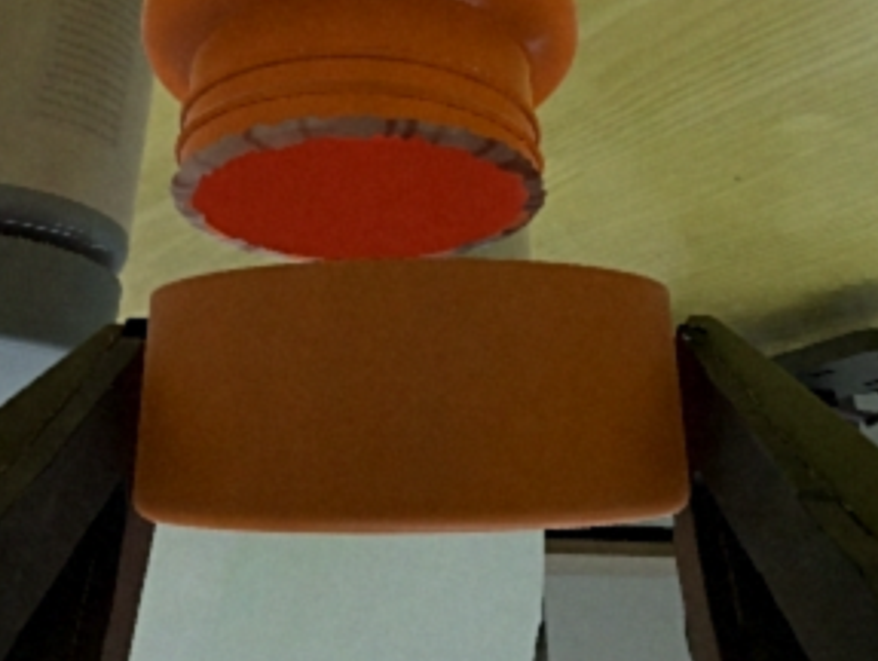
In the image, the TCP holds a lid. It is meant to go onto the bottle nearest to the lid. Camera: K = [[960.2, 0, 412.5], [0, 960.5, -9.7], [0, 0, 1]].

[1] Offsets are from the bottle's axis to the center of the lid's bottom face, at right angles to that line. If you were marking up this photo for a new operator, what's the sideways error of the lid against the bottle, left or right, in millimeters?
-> Right, 5.1 mm
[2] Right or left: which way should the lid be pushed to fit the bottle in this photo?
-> It should be pushed to the left.
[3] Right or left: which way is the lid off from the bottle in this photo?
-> It's off to the right.
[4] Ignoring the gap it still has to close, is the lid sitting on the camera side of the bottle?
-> Yes
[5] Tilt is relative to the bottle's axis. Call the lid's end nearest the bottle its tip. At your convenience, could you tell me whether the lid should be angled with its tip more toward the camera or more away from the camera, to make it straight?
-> Away
